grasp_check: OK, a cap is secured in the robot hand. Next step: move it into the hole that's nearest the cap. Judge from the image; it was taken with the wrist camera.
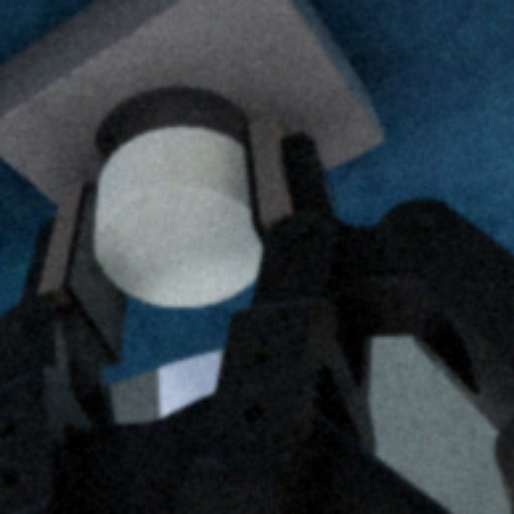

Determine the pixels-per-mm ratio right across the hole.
4.3

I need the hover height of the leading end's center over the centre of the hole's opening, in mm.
15.9

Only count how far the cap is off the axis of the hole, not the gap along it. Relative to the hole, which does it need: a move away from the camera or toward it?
away

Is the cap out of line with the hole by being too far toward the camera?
Yes

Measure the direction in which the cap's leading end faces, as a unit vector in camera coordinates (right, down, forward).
[-0.03, -0.66, 0.75]

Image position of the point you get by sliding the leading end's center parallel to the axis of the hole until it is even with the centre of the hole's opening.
(177, 147)

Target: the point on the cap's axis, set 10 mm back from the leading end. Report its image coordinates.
(182, 225)

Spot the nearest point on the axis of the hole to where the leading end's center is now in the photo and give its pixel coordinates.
(179, 201)

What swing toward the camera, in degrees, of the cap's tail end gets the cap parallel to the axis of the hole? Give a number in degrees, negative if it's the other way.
-2

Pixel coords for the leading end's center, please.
(181, 193)

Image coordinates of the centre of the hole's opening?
(175, 154)
